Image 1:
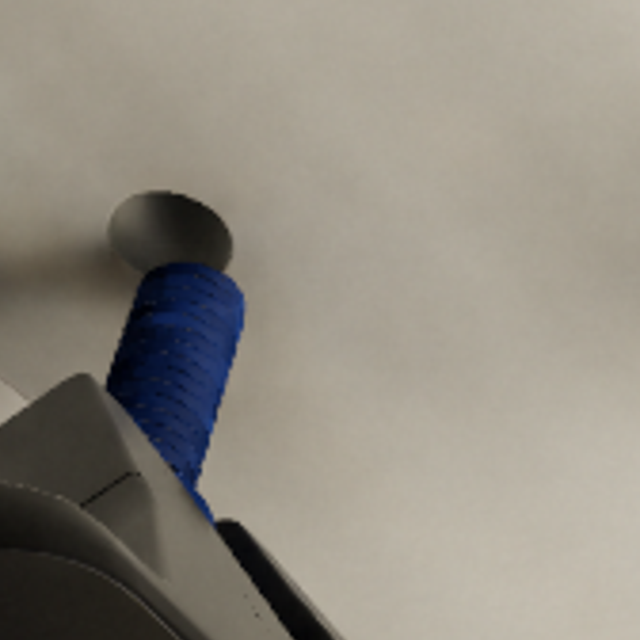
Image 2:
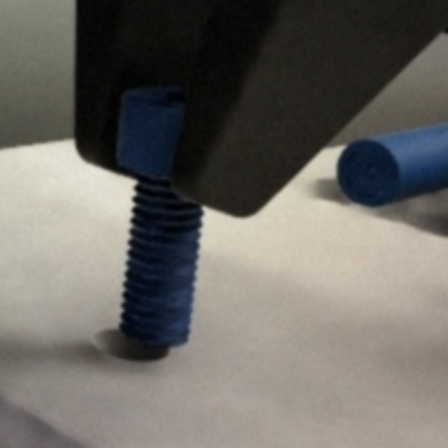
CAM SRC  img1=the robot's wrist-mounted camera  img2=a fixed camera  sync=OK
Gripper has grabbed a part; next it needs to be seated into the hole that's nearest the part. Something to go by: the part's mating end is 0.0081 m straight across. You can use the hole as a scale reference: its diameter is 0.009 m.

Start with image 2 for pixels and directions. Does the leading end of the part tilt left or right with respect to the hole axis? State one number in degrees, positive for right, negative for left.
1
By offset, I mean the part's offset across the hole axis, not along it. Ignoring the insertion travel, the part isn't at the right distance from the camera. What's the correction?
Move it farther from the camera.
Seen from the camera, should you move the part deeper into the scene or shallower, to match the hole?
Deeper
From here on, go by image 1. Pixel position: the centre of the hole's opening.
(169, 239)
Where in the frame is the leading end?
(192, 301)
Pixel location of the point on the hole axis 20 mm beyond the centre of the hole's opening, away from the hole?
(107, 443)
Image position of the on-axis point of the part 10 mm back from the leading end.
(160, 400)
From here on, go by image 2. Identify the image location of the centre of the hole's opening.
(130, 343)
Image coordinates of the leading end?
(153, 334)
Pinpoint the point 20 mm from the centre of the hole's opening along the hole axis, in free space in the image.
(149, 185)
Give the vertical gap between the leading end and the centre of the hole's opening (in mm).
2.9
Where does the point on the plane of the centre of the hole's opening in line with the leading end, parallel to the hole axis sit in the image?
(150, 357)
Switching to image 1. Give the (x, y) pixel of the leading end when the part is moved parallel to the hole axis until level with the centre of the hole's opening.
(200, 273)
